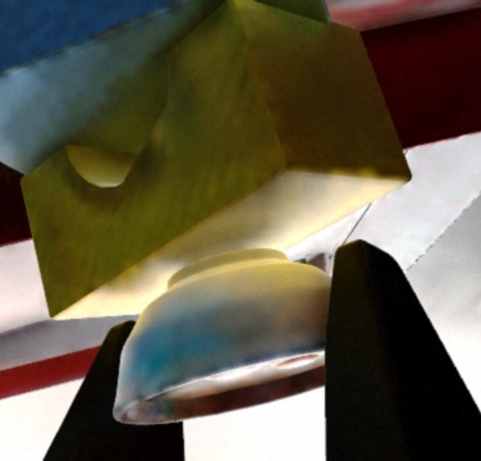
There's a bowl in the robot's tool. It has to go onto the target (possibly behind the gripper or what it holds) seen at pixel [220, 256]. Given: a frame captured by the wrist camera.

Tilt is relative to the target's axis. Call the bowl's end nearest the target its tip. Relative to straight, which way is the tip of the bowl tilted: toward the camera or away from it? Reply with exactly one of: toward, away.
away
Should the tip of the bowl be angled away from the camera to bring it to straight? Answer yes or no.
no
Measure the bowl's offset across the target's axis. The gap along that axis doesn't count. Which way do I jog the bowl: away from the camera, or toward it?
away
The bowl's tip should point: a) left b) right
a
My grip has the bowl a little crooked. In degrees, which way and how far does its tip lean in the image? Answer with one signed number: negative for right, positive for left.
-2.5°
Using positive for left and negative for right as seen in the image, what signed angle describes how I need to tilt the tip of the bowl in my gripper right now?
2.5°
